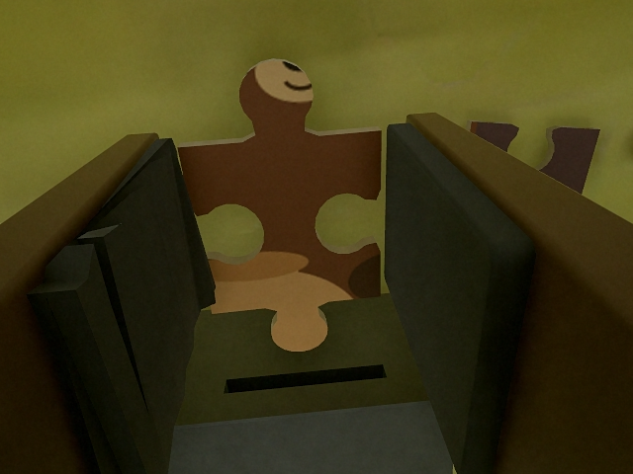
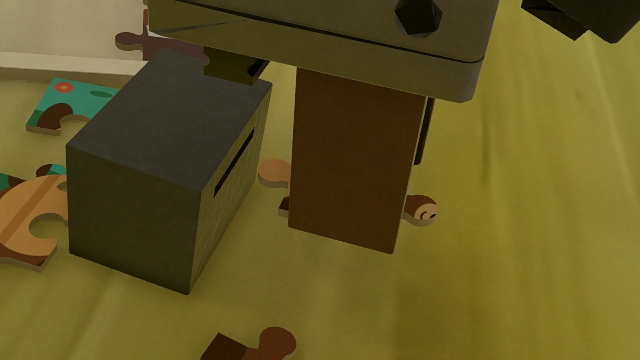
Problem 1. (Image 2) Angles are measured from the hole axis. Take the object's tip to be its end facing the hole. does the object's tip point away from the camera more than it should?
yes
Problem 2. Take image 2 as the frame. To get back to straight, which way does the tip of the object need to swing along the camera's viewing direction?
Toward the camera
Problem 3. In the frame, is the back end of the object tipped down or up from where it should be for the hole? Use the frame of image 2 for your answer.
up
